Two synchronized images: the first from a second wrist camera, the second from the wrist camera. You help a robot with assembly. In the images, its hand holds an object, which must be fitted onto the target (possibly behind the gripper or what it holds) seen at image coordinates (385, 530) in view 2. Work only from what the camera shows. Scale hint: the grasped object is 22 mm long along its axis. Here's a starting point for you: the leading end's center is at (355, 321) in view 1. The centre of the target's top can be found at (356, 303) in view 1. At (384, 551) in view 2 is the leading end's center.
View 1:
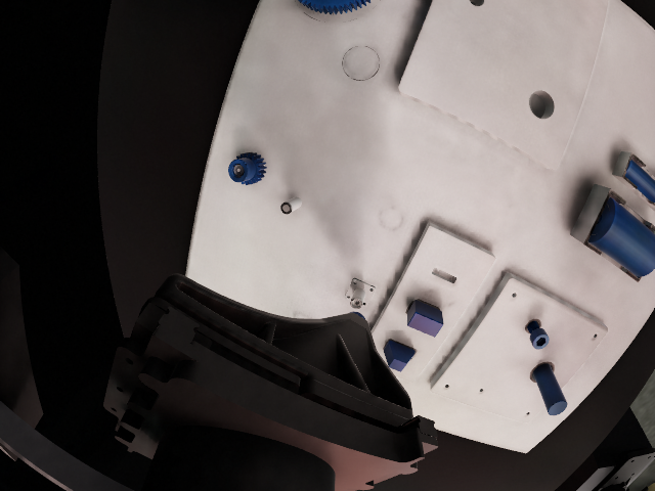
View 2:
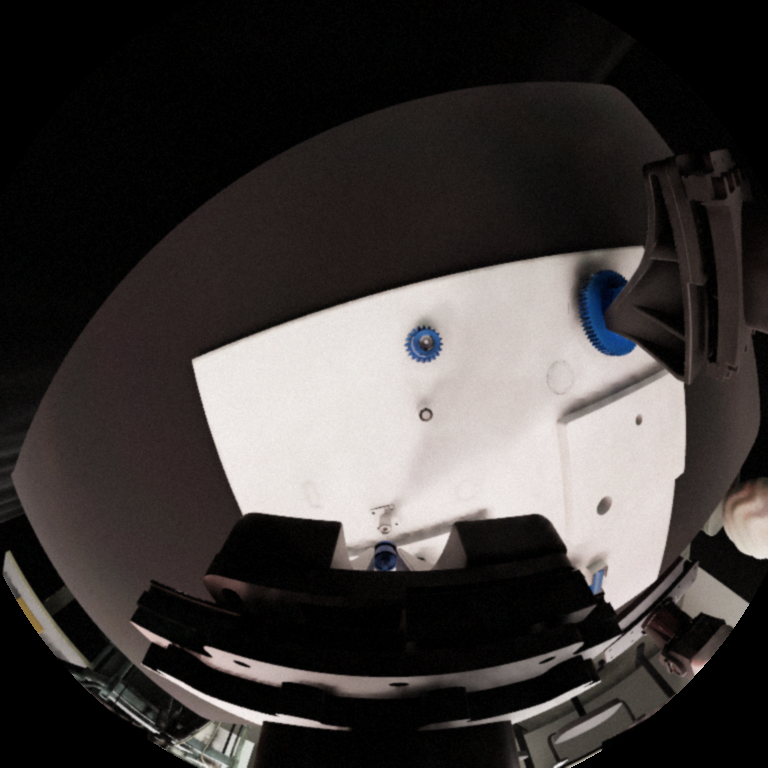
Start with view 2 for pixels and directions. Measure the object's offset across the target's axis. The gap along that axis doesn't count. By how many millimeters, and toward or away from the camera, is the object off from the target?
4 mm away from the camera.
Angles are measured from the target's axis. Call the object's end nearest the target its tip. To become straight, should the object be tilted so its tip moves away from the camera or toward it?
It should be tilted so its tip moves toward the camera.
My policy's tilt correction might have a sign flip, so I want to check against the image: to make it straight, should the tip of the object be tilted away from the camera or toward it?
The tip should be tilted toward the camera.
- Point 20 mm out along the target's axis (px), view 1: (350, 319)
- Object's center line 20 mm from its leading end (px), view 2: (385, 566)
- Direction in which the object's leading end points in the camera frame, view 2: [-0.01, 0.15, 0.99]
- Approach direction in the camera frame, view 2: [-0.01, -0.05, 1.00]
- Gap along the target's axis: 18 mm
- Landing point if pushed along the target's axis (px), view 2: (384, 535)
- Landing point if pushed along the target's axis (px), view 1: (360, 307)
